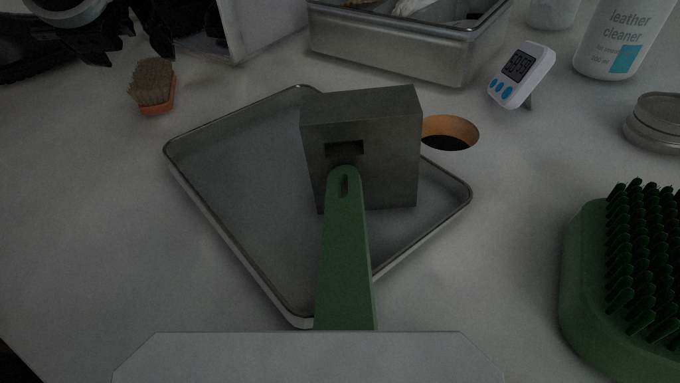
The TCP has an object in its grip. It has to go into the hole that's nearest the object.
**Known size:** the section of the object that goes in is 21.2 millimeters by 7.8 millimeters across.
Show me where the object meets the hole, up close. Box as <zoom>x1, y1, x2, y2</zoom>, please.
<zoom>220, 140, 380, 300</zoom>
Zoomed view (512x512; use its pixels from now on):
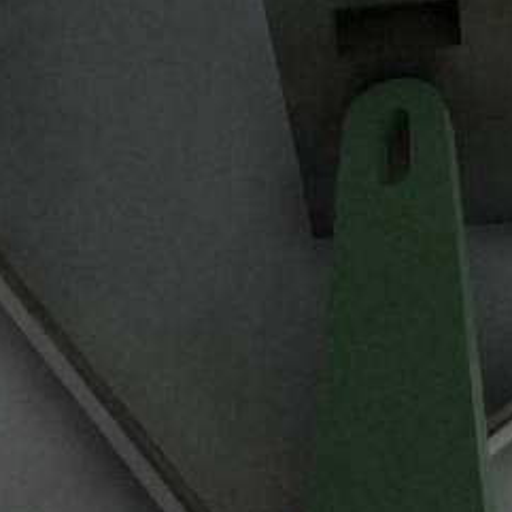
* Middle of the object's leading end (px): (398, 91)
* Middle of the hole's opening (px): (396, 27)
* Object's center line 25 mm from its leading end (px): (398, 185)
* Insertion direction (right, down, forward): [-0.02, -0.70, 0.71]
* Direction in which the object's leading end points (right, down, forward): [0.00, -0.76, 0.65]
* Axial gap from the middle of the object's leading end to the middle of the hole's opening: 2.3 mm
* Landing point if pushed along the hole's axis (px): (397, 84)
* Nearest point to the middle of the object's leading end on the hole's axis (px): (396, 34)
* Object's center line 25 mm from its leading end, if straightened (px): (401, 177)

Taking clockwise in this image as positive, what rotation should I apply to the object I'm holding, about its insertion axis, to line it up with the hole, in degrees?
+10.8°

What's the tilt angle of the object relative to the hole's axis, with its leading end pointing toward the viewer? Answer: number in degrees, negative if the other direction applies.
5.0

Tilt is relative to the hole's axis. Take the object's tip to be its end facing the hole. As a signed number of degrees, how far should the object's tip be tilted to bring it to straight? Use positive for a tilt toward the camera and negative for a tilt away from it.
-5.0°

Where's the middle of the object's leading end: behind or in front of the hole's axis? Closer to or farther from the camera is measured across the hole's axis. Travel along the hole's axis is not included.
Behind

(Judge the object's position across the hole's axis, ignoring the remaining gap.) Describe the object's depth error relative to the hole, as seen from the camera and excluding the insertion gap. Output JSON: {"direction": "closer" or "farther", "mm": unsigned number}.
{"direction": "farther", "mm": 14.7}

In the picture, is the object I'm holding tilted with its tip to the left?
No

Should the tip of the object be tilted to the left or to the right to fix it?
The tip should be tilted to the left.
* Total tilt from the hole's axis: 5.3°
